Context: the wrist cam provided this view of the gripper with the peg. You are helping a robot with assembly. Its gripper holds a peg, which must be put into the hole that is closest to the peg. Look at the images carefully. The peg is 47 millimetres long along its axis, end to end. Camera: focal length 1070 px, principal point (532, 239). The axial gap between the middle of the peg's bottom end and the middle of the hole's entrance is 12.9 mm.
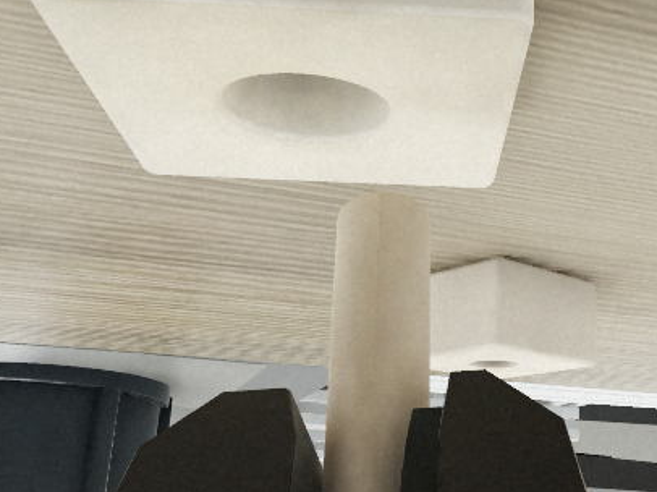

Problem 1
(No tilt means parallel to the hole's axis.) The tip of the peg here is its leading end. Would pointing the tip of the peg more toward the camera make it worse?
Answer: No
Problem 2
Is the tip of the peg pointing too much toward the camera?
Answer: No
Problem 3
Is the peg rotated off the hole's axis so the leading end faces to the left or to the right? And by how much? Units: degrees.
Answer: 0°
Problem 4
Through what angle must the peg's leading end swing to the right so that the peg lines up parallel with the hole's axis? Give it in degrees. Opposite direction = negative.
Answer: 0
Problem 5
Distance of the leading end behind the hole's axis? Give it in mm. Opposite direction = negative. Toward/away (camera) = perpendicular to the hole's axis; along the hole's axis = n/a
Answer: -6.5
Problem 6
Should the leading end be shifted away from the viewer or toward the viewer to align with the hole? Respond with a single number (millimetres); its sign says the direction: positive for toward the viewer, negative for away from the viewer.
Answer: -6.5
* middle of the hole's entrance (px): (307, 111)
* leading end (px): (384, 214)
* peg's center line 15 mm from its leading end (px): (380, 352)
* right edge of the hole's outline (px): (391, 118)
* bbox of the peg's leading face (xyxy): [338, 187, 430, 239]
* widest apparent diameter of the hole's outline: 171 px
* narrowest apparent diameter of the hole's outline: 65 px
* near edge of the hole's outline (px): (306, 76)
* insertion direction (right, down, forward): [0.01, -0.96, 0.28]
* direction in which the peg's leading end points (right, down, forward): [-0.05, -0.84, 0.54]
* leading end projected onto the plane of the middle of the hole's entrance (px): (390, 93)
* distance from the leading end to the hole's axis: 10.6 mm
